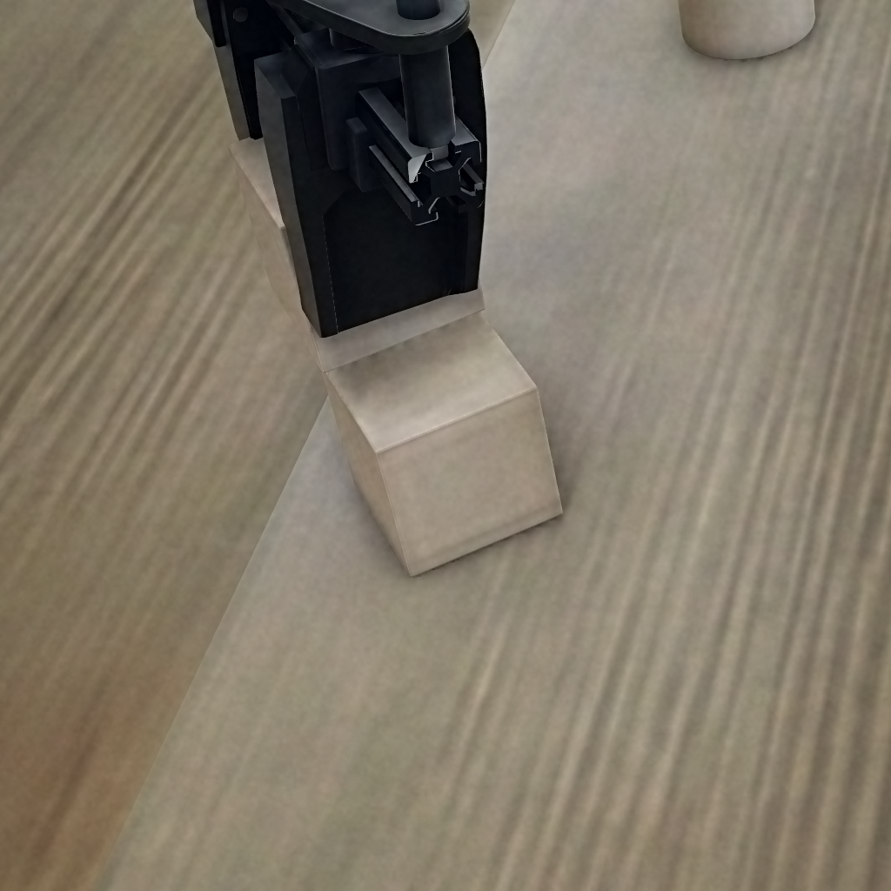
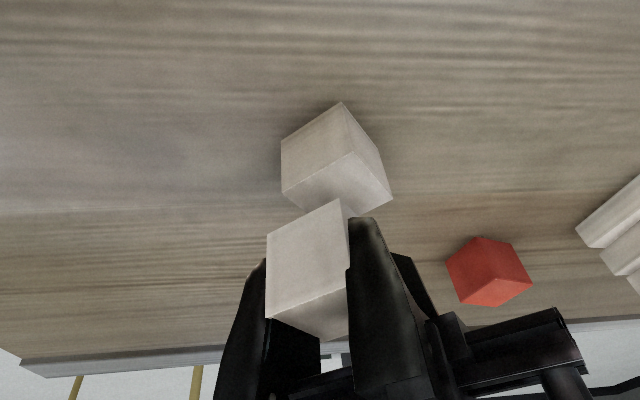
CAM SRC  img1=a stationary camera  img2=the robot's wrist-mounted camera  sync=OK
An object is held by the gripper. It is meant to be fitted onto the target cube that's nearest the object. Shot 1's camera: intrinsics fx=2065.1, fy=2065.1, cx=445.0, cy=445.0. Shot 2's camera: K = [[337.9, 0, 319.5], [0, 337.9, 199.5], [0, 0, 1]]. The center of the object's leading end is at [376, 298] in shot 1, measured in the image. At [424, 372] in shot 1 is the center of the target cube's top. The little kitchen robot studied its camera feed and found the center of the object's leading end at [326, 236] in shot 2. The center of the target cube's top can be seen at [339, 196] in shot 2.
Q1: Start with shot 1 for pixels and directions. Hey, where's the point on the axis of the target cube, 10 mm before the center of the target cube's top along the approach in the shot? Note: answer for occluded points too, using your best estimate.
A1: [413, 324]
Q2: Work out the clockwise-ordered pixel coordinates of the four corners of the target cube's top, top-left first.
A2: [316, 358], [471, 297], [538, 386], [374, 452]
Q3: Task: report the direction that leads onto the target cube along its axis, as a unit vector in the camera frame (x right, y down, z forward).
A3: [0.19, 0.75, 0.64]
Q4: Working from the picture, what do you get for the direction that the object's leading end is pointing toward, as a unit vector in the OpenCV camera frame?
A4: [0.19, 0.75, 0.63]
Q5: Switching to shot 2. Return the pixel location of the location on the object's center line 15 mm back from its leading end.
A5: [330, 275]
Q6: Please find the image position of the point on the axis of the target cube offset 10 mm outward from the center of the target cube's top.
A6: [343, 218]
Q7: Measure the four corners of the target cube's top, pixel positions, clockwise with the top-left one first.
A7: [280, 193], [353, 151], [394, 199], [328, 231]
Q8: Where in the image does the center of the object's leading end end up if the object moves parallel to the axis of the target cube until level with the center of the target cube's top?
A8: [323, 211]
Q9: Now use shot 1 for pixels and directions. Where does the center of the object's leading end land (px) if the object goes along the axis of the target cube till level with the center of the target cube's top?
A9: [390, 350]
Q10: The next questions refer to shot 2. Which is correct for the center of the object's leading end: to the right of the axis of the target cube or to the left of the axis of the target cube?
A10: left
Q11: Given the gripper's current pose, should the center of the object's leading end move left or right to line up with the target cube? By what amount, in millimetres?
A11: 6 mm right
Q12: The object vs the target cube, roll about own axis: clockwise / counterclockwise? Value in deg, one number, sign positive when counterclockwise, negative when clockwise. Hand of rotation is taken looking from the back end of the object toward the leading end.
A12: -0.6
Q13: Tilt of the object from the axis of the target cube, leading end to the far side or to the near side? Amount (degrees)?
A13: 0.5° to the near side
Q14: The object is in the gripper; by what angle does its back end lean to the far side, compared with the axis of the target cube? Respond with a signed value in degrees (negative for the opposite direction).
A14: 0.5
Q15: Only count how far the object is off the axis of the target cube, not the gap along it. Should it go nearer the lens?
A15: Yes
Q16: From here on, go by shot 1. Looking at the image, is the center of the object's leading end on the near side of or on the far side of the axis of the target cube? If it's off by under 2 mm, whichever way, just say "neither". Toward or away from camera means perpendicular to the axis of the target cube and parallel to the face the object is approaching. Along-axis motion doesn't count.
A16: far side
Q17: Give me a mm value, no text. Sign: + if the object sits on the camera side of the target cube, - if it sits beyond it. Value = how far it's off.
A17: -8
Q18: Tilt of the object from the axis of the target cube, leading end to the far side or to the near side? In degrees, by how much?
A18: 0.4° to the near side
